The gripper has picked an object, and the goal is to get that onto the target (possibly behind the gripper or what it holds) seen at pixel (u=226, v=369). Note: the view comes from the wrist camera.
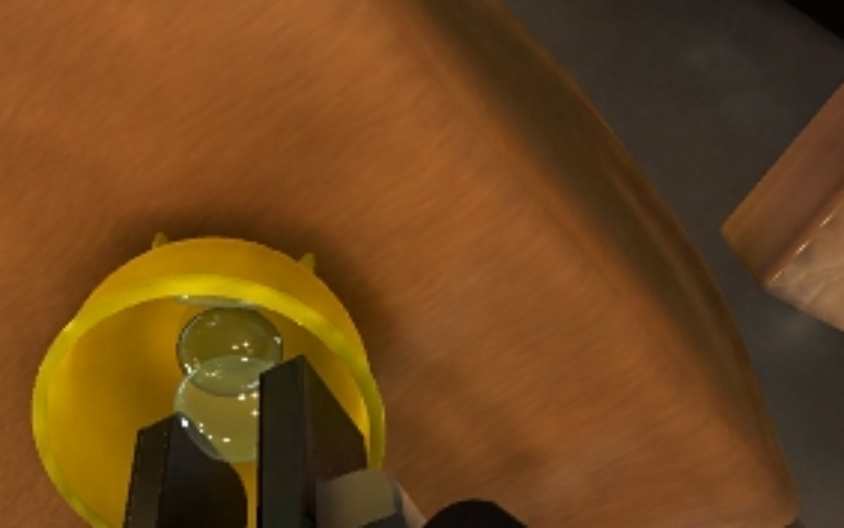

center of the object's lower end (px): [237, 398]
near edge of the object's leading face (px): [245, 349]
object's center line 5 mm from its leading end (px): [235, 418]
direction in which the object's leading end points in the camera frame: [0.08, -0.46, 0.88]
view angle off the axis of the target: 35°
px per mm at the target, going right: 5.4
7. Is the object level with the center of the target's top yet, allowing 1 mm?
no
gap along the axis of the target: 21.3 mm
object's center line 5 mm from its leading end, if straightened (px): [234, 417]
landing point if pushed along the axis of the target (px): [247, 329]
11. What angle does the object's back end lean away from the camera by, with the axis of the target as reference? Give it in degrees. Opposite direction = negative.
2
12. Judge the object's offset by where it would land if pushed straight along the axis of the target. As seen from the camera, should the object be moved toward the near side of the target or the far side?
far
